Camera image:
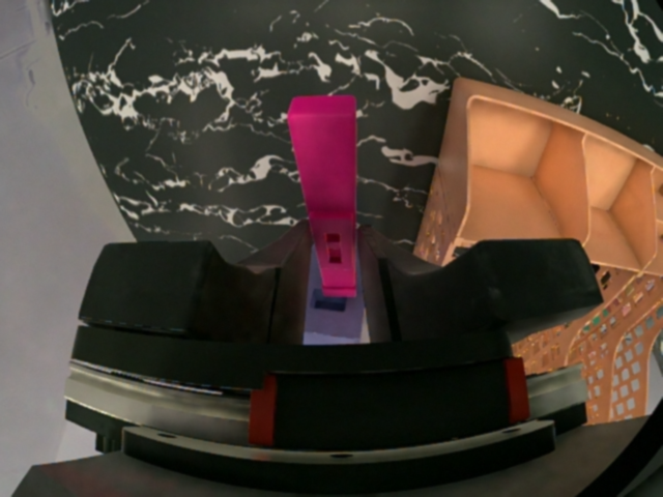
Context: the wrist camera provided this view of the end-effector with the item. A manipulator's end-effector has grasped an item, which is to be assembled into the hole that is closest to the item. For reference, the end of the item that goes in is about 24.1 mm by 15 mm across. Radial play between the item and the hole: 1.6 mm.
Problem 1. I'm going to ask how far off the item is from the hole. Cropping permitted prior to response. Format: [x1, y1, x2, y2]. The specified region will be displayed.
[220, 110, 420, 310]
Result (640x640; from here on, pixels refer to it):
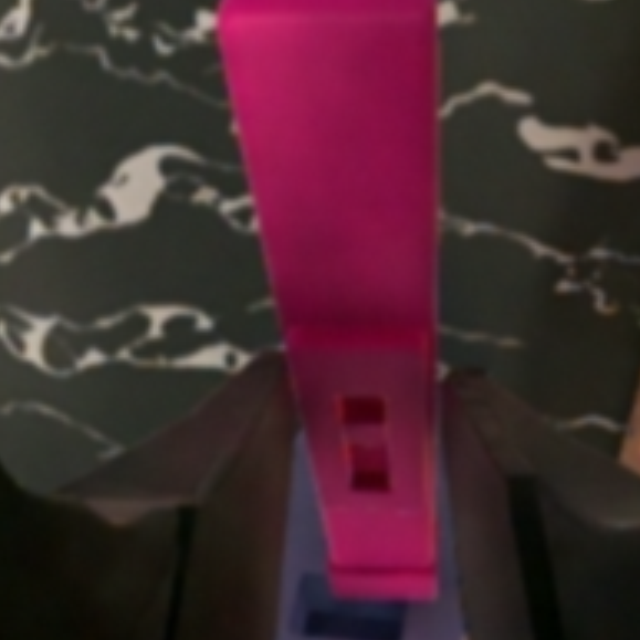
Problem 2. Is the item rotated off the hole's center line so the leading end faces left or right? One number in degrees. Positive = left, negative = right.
-1
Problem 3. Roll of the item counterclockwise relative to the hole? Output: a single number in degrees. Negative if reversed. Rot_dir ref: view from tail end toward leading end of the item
+6
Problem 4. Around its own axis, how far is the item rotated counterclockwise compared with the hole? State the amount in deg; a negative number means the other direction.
+6
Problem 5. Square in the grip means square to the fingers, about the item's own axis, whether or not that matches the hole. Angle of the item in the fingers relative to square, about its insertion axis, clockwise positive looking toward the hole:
+4°
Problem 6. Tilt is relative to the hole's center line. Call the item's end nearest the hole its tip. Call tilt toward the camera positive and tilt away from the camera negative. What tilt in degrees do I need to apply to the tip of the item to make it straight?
+13°
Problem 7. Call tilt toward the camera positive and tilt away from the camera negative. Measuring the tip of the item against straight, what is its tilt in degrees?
-13°
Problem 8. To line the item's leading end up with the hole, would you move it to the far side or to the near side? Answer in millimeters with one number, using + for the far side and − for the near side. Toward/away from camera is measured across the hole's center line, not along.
-4
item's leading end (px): (385, 571)
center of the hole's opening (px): (349, 608)
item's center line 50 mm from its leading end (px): (377, 470)
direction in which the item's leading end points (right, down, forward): [0.06, 0.50, 0.87]
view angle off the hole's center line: 33°
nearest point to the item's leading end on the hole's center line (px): (347, 588)
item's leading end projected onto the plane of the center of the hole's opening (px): (386, 591)
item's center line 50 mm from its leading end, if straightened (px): (379, 422)
